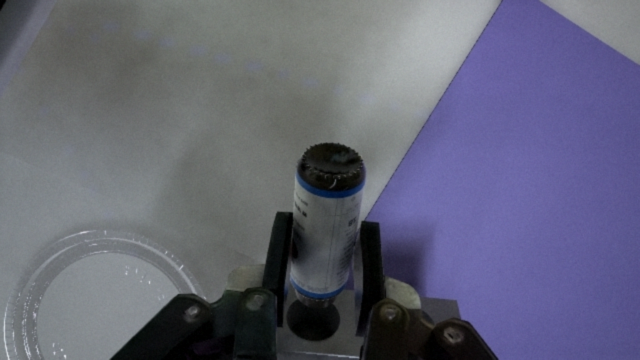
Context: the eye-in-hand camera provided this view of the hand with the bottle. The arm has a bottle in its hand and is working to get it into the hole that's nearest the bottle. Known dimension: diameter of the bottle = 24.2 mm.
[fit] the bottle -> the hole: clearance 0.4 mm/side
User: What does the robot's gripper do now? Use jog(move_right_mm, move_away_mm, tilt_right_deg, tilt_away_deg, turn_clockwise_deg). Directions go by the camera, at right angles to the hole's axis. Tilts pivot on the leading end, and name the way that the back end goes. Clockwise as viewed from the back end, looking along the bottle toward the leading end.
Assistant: jog(0.0, 3.6, 0, 2, 0)
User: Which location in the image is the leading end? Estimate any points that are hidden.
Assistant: (316, 290)
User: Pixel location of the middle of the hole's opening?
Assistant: (313, 317)
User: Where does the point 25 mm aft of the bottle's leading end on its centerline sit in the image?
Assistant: (321, 250)
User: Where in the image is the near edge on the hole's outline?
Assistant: (310, 340)
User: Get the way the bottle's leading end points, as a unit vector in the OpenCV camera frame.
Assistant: [-0.08, 0.78, 0.63]
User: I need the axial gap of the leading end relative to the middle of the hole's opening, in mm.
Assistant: 23.4 mm
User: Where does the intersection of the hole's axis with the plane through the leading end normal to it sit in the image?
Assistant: (317, 284)
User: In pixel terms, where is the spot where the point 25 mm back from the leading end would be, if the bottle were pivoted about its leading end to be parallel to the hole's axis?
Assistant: (322, 249)
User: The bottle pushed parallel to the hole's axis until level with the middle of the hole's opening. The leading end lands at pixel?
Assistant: (312, 324)
